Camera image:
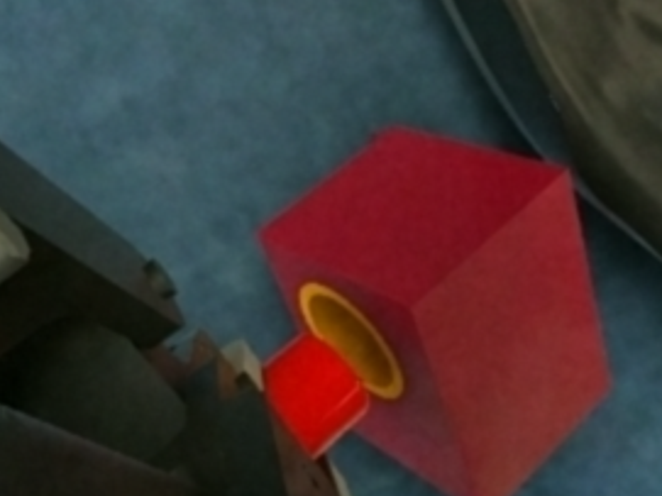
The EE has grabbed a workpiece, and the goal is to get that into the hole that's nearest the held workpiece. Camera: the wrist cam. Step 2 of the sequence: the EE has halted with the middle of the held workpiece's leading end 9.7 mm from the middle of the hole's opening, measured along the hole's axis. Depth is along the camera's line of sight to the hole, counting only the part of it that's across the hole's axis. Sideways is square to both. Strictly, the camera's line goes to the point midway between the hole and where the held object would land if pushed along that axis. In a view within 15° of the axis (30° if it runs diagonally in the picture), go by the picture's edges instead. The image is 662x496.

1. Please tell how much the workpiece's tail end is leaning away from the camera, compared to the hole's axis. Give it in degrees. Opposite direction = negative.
1

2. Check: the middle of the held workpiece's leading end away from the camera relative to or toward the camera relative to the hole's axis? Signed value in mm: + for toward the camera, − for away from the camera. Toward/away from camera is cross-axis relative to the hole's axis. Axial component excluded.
10

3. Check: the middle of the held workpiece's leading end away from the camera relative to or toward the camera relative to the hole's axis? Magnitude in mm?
toward, 10 mm
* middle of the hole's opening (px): [349, 341]
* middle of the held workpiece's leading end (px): [334, 370]
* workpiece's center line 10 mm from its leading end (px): [293, 407]
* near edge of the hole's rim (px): [365, 326]
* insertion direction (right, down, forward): [0.75, -0.56, 0.36]
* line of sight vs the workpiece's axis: 72 degrees
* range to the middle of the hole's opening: 16.8 cm
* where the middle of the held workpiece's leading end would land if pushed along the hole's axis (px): [372, 336]
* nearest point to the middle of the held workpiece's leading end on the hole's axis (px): [312, 373]
